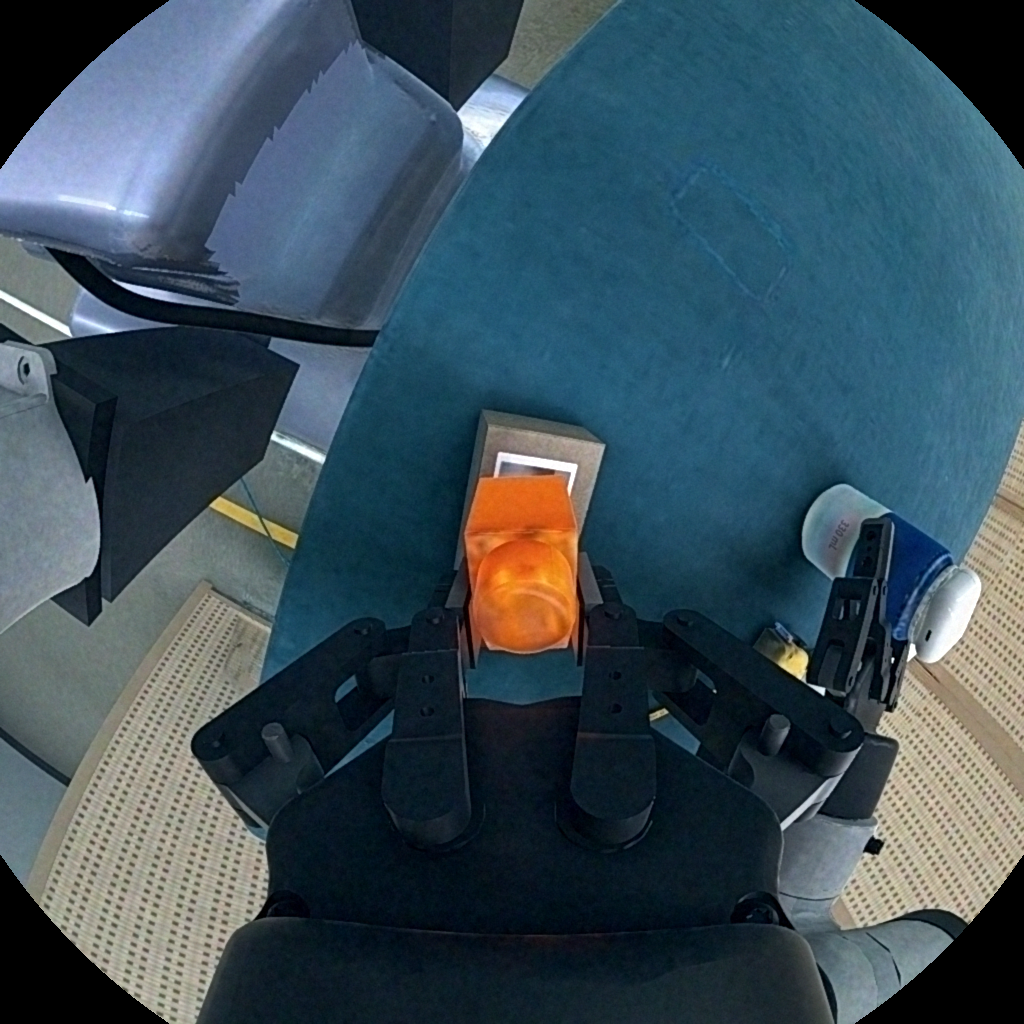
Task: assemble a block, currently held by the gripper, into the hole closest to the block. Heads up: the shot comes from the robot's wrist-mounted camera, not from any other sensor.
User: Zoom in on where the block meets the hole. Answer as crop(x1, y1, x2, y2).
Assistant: crop(340, 360, 670, 690)
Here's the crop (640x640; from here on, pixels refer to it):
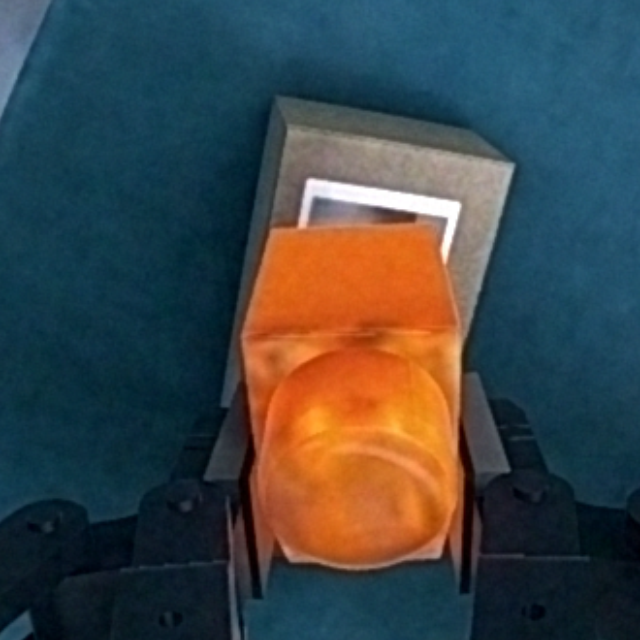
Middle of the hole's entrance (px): [352, 336]
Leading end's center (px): [359, 373]
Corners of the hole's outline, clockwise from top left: [312, 195], [449, 217], [385, 454], [263, 444]
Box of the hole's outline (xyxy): [263, 195, 449, 454]
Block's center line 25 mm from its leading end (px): [359, 449]
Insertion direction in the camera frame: [-0.14, -0.41, 0.90]
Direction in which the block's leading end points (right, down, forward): [0.03, -0.42, 0.91]
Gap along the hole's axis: 27 mm
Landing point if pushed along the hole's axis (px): [338, 314]
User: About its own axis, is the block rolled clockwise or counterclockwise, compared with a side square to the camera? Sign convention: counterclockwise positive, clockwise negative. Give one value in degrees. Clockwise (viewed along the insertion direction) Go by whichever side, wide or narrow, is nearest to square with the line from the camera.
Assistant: 2
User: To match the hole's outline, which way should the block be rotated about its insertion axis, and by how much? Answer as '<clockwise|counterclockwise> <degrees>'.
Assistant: clockwise 14
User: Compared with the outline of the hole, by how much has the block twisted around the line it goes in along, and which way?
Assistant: Anticlockwise, 14°.
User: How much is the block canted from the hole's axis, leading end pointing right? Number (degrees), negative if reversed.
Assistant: 9
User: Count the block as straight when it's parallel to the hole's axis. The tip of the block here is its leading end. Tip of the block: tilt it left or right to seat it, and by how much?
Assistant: Left by 9°
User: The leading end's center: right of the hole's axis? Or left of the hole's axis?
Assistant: Left
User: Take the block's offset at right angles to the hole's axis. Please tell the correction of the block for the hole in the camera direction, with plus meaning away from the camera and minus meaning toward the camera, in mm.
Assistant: +6 mm
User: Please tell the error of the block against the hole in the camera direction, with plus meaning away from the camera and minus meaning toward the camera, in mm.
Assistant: -6 mm
